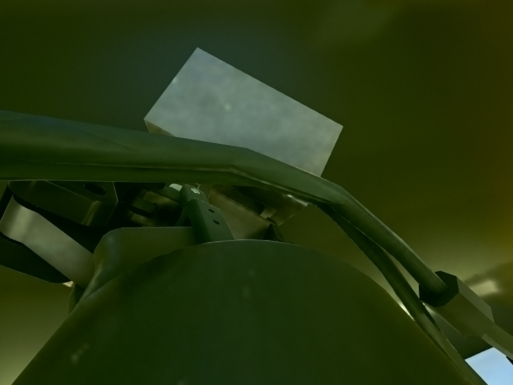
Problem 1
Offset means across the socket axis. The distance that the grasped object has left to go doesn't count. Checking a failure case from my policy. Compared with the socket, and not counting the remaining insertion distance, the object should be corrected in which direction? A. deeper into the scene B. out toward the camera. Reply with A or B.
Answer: A
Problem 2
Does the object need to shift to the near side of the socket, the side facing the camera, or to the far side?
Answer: far
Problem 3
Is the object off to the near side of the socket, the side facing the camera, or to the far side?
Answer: near
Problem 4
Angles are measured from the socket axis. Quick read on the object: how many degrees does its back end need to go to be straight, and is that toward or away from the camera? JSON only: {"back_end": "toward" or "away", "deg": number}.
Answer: {"back_end": "away", "deg": 4}
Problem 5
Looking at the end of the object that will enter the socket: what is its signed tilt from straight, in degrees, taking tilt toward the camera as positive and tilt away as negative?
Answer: -4°
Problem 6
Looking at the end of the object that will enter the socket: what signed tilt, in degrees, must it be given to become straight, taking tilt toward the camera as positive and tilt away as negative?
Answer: 4°
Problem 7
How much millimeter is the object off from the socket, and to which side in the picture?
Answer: 10 mm to the right
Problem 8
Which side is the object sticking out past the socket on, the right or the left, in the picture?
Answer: right
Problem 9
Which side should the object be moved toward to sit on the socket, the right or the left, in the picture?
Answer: left
